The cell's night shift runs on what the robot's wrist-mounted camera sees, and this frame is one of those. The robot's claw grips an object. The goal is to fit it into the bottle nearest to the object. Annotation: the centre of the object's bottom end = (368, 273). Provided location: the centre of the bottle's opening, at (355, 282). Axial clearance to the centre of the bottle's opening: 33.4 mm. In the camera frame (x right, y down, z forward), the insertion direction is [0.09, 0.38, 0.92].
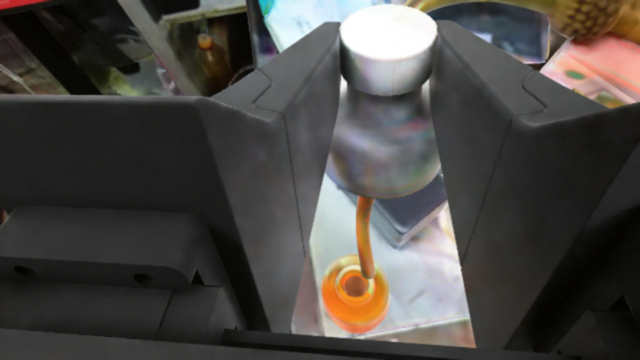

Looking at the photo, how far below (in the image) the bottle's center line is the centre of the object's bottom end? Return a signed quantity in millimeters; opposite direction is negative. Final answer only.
0.7

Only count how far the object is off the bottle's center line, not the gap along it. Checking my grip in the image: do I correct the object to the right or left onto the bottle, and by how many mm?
Left, 6.5 mm

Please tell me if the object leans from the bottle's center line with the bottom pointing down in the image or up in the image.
down

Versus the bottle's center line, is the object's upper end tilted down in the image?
no

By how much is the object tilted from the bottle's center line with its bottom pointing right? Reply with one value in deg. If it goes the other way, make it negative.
-1

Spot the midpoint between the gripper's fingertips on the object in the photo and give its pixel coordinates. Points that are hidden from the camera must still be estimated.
(379, 43)

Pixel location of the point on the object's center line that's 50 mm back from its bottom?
(371, 216)

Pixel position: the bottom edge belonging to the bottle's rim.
(355, 296)

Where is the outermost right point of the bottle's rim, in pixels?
(368, 282)

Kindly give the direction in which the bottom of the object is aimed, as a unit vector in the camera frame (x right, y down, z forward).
[0.07, 0.61, 0.79]

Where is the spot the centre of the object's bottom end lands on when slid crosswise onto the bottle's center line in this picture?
(354, 272)
